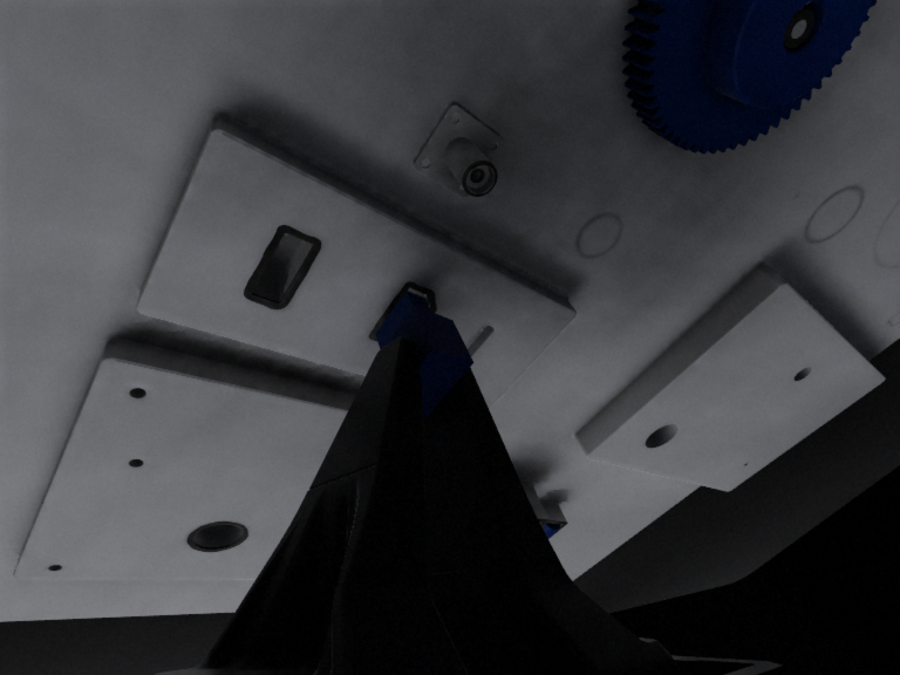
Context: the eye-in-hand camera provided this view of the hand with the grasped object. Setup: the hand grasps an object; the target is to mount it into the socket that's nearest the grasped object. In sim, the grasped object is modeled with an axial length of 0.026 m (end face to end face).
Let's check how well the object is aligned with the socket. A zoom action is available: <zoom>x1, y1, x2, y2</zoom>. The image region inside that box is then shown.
<zoom>330, 230, 530, 430</zoom>
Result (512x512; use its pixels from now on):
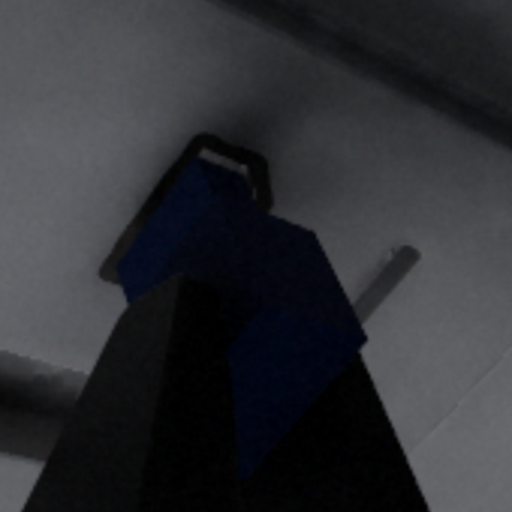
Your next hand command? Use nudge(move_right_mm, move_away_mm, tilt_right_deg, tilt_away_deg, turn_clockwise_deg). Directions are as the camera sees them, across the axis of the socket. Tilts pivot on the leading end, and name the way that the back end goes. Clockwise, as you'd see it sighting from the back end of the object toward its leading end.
nudge(0.8, 3.9, -1, -1, 0)
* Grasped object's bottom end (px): (186, 223)
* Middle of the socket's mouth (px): (194, 224)
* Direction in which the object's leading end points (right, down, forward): [-0.31, -0.65, 0.70]
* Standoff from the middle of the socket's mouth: 3.8 mm
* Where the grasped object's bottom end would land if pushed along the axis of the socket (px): (178, 202)
